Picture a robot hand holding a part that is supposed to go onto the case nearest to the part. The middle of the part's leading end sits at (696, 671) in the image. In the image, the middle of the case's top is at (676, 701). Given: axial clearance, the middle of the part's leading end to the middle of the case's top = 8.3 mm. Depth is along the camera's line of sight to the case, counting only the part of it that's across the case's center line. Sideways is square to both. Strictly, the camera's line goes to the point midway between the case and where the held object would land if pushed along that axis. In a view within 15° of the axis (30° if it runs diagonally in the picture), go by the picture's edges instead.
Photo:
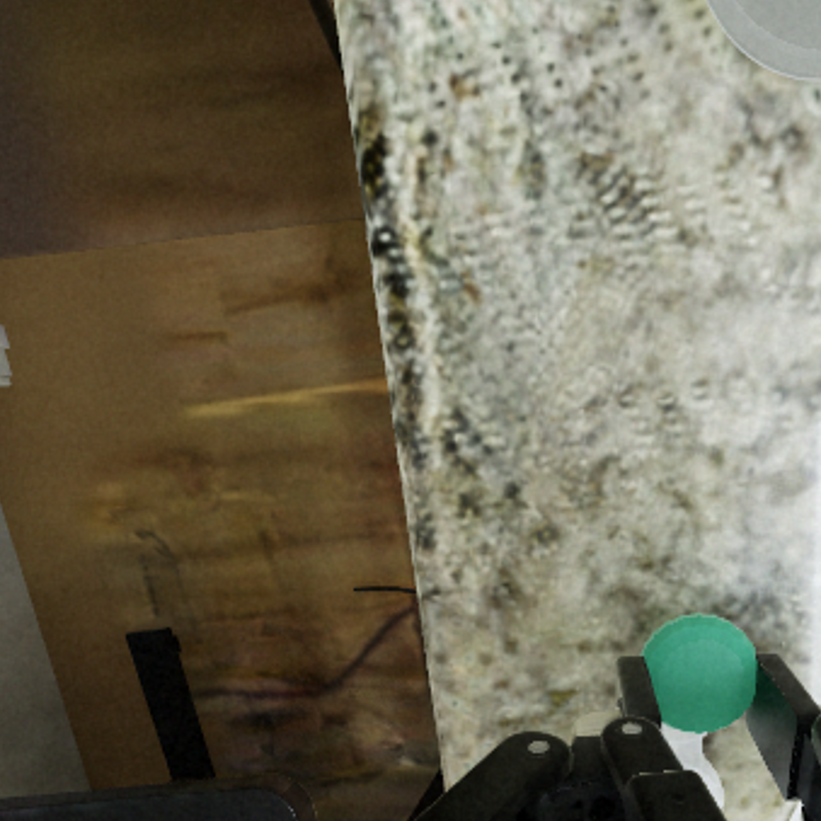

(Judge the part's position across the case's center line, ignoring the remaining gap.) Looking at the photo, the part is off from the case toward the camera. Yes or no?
Yes
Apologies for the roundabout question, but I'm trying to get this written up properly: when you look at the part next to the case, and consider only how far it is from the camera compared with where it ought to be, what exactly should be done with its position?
Move it farther from the camera
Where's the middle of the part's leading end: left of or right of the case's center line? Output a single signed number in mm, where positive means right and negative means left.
7.7
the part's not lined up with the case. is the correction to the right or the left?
to the left
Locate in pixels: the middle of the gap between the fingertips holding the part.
(695, 686)
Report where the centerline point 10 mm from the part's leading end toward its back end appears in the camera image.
(701, 681)
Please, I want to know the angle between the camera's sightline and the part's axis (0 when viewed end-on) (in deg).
17
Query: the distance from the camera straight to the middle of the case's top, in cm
18.5 cm
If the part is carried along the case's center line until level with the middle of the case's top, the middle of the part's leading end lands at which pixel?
(692, 663)
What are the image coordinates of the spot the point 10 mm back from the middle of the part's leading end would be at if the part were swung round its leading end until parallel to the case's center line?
(700, 682)
